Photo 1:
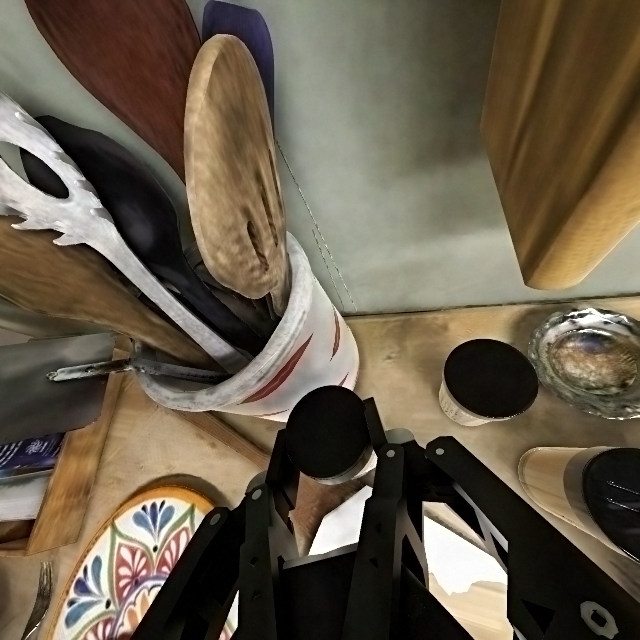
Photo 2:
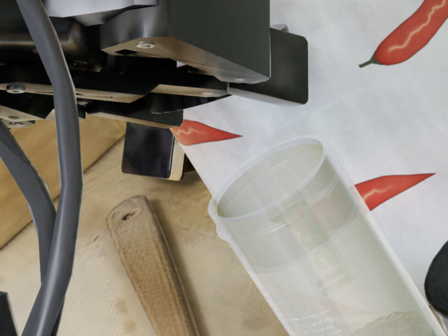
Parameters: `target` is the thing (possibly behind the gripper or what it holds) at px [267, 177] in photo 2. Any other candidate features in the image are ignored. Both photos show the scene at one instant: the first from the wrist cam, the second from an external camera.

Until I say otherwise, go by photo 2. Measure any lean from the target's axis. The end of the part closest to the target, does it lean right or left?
It leans left.

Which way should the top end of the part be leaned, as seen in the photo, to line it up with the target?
Left

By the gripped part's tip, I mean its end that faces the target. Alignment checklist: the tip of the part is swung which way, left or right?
left

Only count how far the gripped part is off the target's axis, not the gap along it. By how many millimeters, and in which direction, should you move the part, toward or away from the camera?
1.6 mm away from the camera

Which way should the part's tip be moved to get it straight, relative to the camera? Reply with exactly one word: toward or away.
away

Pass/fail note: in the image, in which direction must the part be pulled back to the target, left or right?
Left

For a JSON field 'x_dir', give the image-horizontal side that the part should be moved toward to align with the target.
left
